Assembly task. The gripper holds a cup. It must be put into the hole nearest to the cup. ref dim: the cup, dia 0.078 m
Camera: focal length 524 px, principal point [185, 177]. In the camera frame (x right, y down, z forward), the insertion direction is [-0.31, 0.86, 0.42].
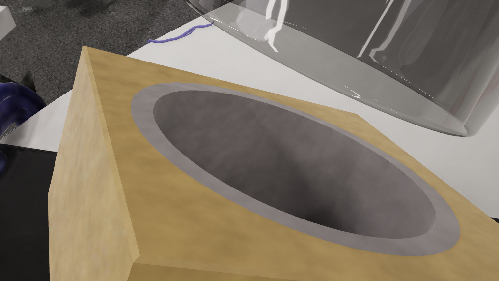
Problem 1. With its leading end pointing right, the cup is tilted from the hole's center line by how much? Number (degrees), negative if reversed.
-5
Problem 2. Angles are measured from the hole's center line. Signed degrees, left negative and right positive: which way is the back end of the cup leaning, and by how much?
+5°
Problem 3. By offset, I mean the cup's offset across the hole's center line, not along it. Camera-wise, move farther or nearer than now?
Farther
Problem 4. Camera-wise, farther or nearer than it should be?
Nearer
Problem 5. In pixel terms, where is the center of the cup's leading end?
[321, 57]
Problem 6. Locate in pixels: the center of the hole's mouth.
[292, 150]
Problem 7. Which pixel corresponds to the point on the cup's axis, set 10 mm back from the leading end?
[342, 18]
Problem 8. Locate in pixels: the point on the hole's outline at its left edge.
[162, 96]
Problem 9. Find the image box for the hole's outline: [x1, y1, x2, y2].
[153, 90, 435, 238]
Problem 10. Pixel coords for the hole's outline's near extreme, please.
[270, 206]
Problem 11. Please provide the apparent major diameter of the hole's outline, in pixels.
305
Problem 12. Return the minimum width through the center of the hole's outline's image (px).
96
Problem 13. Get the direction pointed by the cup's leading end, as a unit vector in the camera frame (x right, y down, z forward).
[-0.39, 0.83, 0.41]
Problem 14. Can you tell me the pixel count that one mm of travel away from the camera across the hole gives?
1.1
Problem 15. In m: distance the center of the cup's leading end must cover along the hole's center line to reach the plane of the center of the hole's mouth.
0.0265 m
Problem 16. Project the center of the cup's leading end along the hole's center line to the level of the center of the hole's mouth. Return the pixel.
[280, 152]
